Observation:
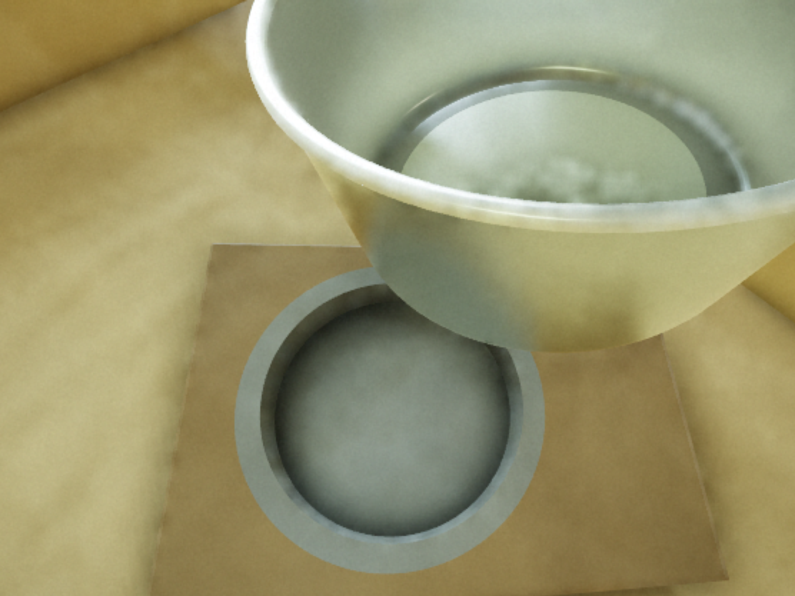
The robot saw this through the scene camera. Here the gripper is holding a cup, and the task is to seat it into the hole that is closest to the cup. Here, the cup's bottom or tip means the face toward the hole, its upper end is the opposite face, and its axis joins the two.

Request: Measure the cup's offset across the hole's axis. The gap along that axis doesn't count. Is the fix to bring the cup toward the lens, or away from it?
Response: Toward the lens, 28 mm.

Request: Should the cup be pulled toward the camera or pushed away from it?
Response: pulled

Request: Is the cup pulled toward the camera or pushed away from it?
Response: pushed

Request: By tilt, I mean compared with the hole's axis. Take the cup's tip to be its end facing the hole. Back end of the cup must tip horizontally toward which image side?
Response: Right

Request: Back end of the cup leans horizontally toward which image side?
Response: Left

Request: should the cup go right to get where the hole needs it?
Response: no

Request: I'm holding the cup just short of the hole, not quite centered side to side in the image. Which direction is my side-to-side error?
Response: Rightward.
